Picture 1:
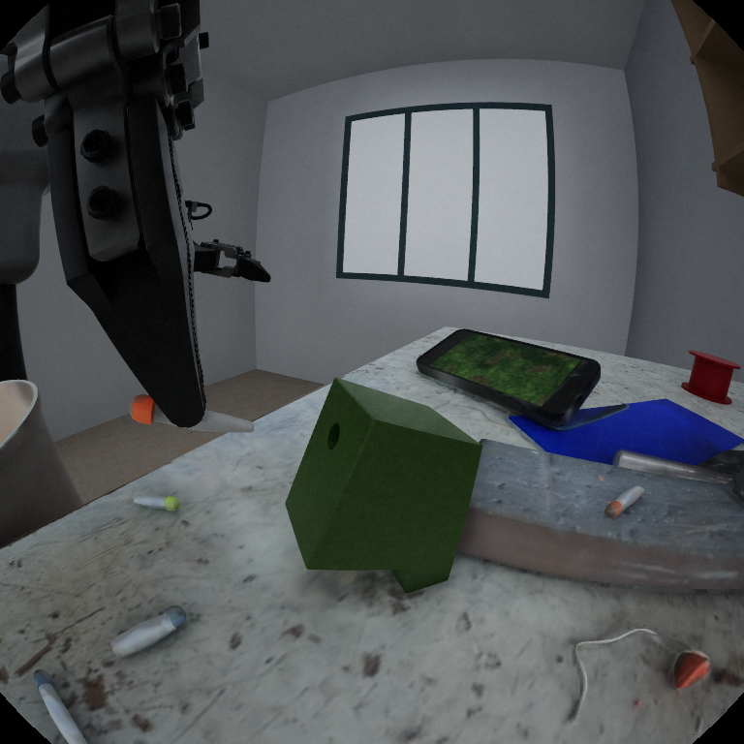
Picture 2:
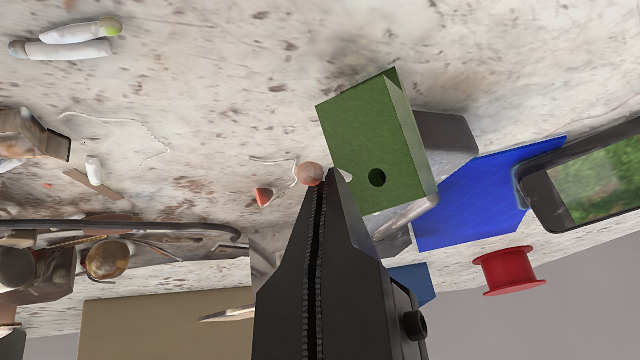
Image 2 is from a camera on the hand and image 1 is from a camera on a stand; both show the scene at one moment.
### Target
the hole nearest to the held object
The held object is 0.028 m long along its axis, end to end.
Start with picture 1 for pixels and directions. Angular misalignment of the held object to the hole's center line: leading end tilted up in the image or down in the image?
Up
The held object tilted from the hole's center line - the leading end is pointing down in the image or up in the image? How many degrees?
Up, 6°
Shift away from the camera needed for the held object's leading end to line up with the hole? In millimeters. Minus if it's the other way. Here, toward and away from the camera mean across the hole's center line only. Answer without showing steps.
2.2
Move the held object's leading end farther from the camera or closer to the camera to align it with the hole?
Farther
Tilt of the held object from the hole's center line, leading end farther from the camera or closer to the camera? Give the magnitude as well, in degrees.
Closer, 2°
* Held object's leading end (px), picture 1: [253, 427]
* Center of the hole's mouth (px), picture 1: [333, 436]
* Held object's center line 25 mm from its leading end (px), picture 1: [141, 408]
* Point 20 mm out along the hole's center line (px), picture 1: [255, 417]
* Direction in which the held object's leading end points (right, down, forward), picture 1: [0.87, 0.18, 0.47]
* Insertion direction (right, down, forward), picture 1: [0.83, 0.29, 0.47]
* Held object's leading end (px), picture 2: [348, 178]
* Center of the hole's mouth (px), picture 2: [376, 177]
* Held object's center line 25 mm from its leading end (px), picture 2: [308, 171]
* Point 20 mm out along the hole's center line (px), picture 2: [358, 179]
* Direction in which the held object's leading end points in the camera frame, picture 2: [0.45, 0.06, 0.89]
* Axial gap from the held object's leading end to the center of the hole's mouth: 20.3 mm
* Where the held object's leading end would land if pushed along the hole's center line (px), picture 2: [367, 176]
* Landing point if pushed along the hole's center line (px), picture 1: [335, 446]
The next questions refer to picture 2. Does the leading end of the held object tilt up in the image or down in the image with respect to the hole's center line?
Down
